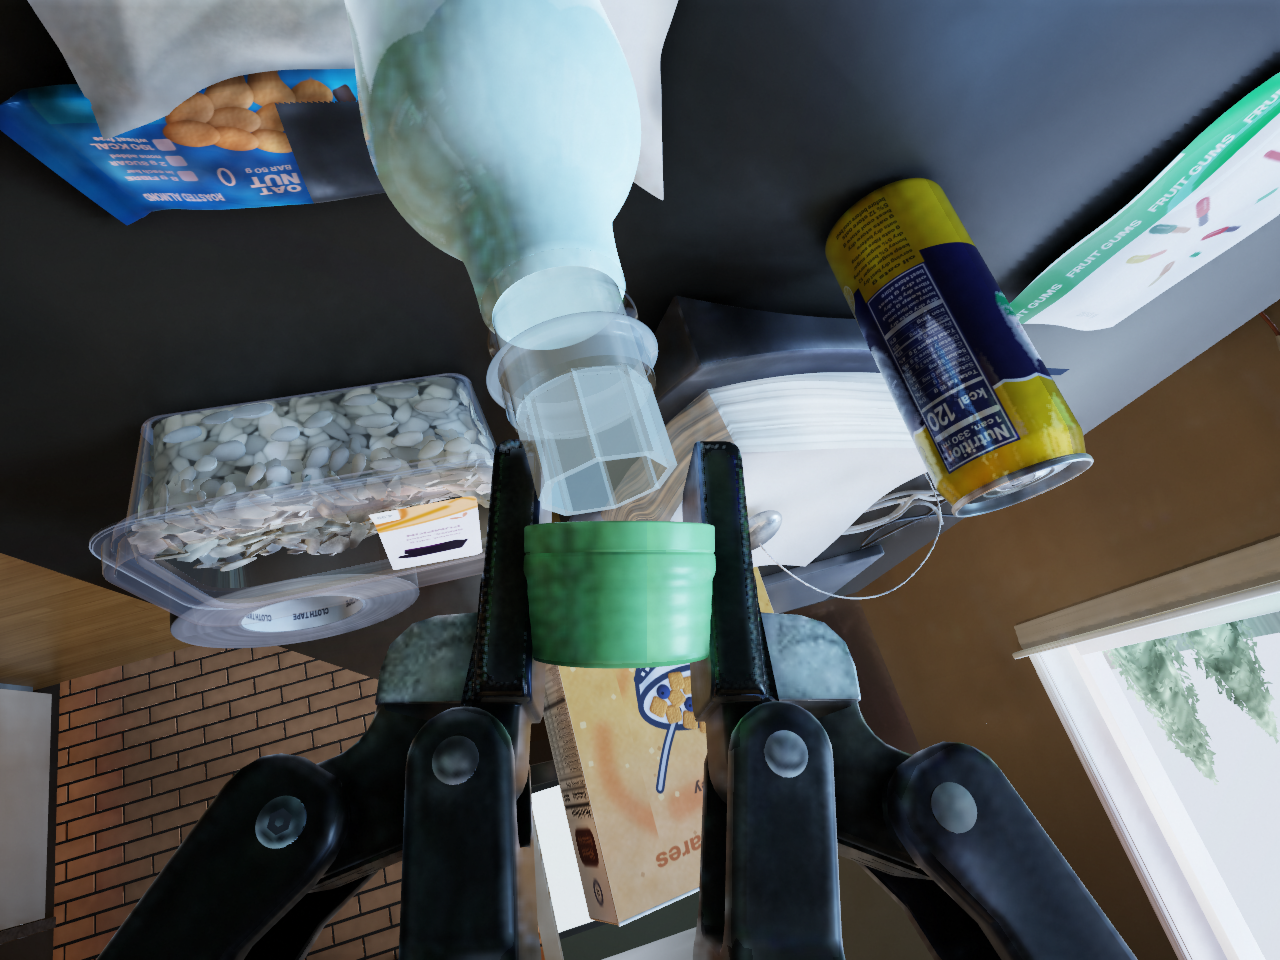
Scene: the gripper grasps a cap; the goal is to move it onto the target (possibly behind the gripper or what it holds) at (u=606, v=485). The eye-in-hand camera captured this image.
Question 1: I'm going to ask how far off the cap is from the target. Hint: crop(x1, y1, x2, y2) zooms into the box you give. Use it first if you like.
crop(450, 280, 820, 650)
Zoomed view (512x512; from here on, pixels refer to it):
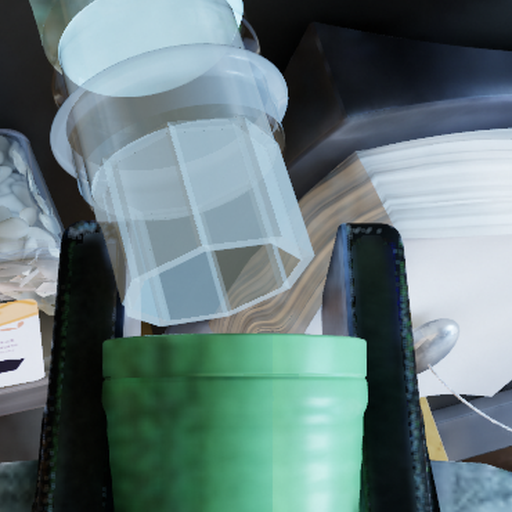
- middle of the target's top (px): (217, 284)
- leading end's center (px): (235, 341)
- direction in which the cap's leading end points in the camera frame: [-0.01, -0.99, 0.13]
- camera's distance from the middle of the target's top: 9.6 cm
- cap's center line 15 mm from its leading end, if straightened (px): (276, 488)
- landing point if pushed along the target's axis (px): (218, 281)
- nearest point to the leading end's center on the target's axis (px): (233, 343)

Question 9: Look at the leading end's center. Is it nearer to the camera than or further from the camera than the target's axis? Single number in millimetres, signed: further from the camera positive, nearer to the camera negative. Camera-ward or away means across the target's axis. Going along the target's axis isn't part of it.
-0.6

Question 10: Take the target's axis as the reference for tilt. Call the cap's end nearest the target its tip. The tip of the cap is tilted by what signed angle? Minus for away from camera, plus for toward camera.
+14°

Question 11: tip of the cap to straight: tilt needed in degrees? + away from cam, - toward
+14°

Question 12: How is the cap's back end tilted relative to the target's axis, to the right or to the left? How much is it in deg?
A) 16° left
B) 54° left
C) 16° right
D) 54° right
A

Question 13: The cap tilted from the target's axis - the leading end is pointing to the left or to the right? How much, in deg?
right, 16°
